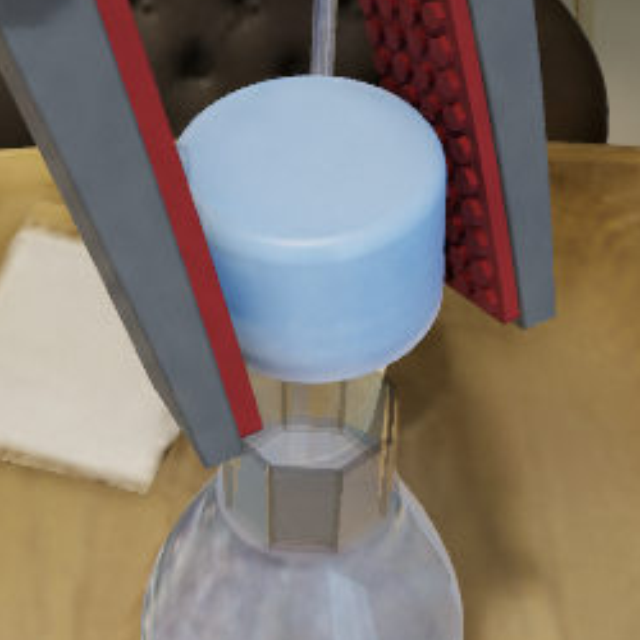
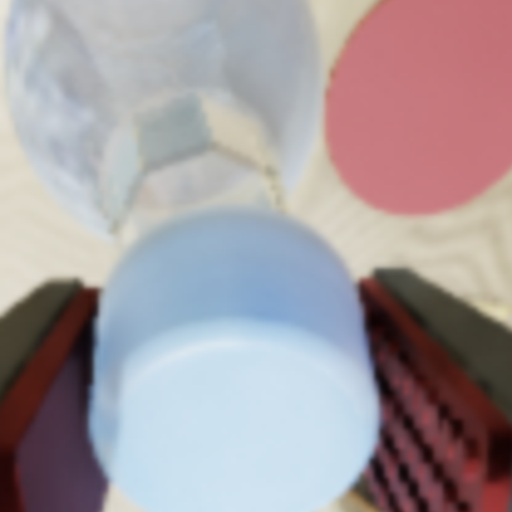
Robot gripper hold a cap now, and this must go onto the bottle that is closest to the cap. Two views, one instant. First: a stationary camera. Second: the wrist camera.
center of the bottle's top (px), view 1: (310, 406)
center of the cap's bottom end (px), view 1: (315, 286)
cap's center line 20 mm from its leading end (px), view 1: (306, 167)
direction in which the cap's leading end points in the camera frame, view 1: [0.16, 0.51, 0.84]
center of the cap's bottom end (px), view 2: (229, 321)
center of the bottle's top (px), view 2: (204, 236)
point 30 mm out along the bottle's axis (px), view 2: (234, 353)
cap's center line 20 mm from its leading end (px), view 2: (235, 431)
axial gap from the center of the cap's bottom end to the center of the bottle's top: 22.6 mm
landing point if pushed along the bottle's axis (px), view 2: (207, 237)
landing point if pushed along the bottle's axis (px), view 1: (312, 406)
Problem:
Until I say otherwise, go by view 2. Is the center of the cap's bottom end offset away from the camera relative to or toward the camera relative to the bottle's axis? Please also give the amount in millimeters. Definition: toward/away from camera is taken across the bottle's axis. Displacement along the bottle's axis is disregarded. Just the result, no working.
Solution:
away, 0.2 mm
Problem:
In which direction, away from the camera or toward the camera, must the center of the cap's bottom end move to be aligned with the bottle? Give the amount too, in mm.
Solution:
toward, 0.2 mm
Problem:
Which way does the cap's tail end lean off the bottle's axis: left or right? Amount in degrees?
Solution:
left, 7 degrees
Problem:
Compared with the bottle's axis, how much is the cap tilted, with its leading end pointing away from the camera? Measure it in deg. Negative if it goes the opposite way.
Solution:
-3
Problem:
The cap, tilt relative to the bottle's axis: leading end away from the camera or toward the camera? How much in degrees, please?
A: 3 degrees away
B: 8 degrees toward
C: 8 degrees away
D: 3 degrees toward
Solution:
D
